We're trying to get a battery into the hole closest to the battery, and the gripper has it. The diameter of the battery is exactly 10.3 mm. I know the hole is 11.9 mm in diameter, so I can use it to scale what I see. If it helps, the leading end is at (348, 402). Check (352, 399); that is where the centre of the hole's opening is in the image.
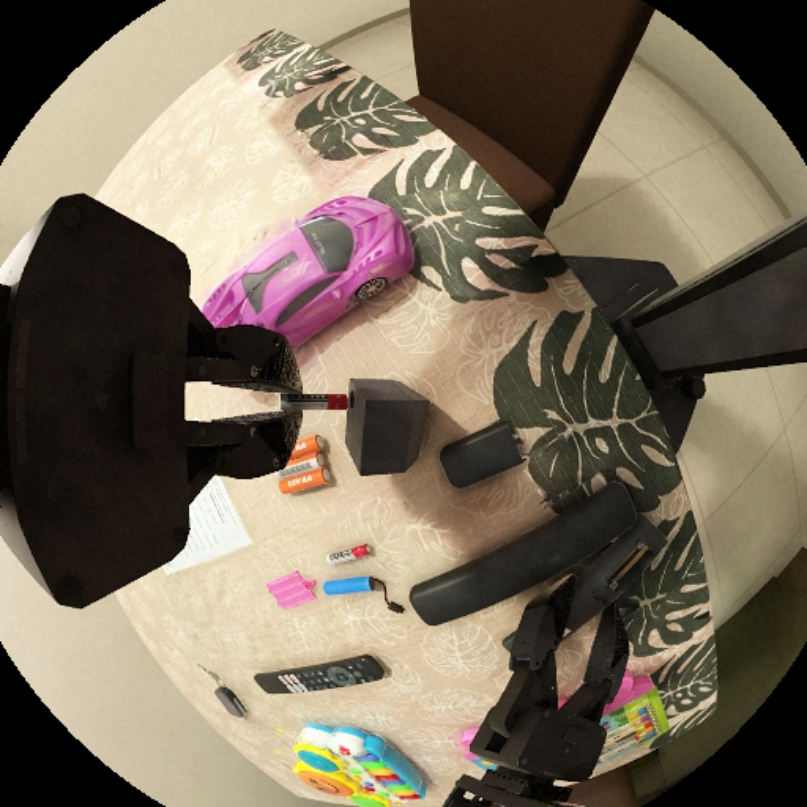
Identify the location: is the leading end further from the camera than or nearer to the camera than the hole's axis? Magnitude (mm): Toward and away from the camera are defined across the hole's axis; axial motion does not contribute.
Hard to tell from this view: somewhere between 15.0 mm nearer and 4.0 mm further. A closer look or another angle would help.
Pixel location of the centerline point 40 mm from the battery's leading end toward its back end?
(286, 402)
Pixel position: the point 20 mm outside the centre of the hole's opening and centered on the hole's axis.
(322, 399)
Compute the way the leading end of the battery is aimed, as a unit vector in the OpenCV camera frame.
[0.92, 0.00, 0.40]
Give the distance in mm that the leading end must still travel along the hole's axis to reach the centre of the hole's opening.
3.7 mm
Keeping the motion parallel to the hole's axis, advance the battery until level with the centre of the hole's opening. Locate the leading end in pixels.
(353, 402)
